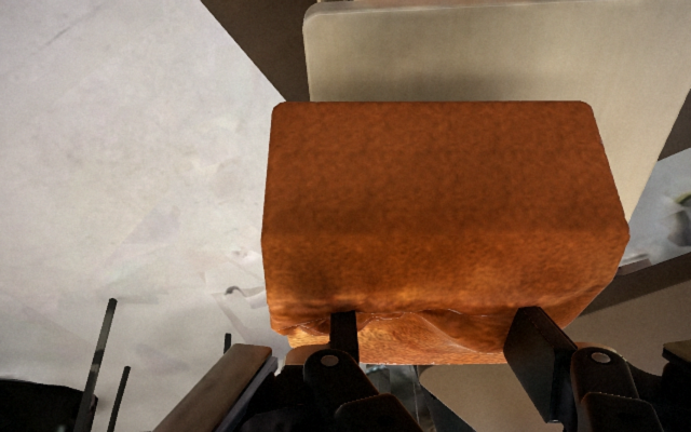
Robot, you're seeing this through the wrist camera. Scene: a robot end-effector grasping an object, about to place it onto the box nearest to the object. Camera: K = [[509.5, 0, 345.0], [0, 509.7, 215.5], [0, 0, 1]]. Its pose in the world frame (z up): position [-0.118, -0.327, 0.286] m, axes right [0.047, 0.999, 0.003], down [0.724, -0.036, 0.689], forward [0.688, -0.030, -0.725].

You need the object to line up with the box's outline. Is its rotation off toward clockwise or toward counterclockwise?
It's off toward clockwise.

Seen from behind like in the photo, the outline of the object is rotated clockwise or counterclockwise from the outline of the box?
clockwise

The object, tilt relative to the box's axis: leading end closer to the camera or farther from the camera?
Closer

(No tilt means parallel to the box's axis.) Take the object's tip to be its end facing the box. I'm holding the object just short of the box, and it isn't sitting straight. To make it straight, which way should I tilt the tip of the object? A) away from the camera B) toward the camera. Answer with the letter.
A

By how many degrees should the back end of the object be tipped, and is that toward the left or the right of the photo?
4°, toward the right.

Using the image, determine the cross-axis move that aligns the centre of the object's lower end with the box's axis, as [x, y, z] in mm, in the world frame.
[9.3, 34.9, 0.0]

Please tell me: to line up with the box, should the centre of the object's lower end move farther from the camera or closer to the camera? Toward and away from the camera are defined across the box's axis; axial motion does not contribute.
Farther

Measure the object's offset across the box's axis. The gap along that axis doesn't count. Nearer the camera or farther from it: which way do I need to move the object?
Farther from it.

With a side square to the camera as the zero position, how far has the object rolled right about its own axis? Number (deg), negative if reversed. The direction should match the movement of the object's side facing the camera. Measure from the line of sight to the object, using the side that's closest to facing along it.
10

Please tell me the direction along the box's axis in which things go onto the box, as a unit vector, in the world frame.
[0.00, 0.00, -1.00]

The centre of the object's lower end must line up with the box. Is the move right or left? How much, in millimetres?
Right, 31.3 mm

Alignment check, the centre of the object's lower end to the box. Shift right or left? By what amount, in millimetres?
Right, 31.3 mm
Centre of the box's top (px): (485, 176)
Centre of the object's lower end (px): (410, 188)
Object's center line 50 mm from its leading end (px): (421, 306)
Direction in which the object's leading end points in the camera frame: [-0.01, -0.87, 0.49]
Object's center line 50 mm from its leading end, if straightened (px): (424, 285)
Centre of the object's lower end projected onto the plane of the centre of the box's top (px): (406, 162)
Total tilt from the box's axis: 17 degrees
